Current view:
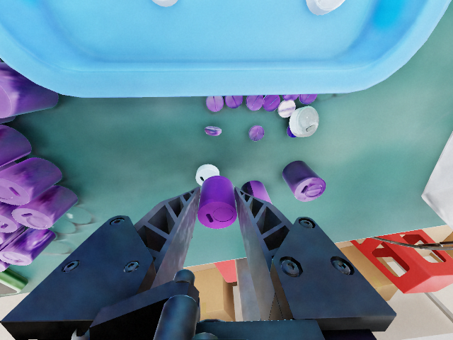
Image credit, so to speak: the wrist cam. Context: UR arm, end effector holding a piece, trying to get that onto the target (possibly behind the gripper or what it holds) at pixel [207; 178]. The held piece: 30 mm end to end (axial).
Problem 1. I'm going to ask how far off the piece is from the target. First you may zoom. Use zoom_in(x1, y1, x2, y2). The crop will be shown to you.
zoom_in(160, 130, 260, 230)
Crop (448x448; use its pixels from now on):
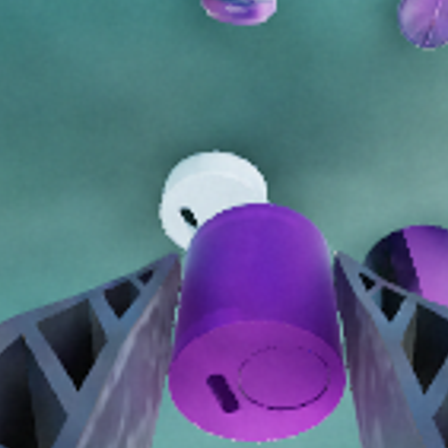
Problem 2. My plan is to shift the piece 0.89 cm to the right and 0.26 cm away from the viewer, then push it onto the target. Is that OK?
No. That move goes the wrong way. Move the piece 0.89 cm to the left and 0.26 cm away from the viewer. Then slide it straight on.
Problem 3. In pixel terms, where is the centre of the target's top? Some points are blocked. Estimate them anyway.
(214, 216)
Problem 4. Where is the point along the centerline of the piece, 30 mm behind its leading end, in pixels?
(257, 385)
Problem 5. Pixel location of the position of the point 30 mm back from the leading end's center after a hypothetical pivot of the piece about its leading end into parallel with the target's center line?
(261, 386)
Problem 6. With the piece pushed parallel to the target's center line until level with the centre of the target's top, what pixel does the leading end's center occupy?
(257, 206)
